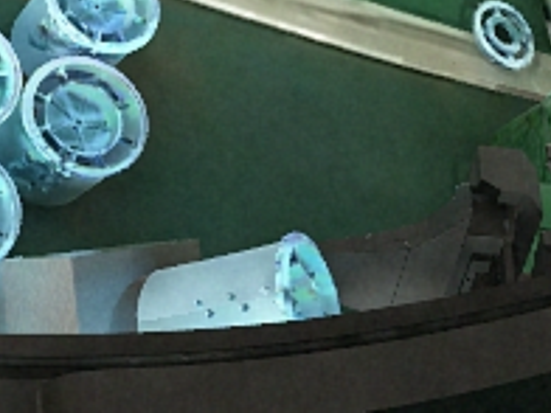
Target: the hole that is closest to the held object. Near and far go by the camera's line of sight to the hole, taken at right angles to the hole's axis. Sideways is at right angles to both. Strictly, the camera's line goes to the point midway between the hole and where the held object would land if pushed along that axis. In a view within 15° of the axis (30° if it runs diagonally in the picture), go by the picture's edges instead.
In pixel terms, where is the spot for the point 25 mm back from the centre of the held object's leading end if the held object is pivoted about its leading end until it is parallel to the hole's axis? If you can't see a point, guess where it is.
(234, 330)
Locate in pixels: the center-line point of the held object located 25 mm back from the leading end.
(236, 321)
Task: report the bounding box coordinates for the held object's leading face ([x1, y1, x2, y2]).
[136, 269, 204, 397]
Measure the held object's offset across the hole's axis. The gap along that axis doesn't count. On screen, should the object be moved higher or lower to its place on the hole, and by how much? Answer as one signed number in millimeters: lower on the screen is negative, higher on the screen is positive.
-4.1 mm
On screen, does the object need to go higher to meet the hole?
No
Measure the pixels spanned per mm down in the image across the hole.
2.6
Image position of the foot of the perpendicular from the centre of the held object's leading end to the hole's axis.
(164, 344)
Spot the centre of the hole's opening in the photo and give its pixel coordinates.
(152, 344)
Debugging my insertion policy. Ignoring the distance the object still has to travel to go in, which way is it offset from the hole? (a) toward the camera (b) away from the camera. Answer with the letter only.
b
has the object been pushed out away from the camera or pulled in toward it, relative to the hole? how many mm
pushed out away from the camera, 5.7 mm
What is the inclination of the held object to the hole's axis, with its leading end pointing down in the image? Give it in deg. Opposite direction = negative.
7
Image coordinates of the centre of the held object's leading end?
(172, 333)
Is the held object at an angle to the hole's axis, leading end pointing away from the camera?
no
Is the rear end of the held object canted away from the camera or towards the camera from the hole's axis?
away
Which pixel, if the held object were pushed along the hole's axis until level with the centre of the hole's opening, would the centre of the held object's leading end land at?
(161, 333)
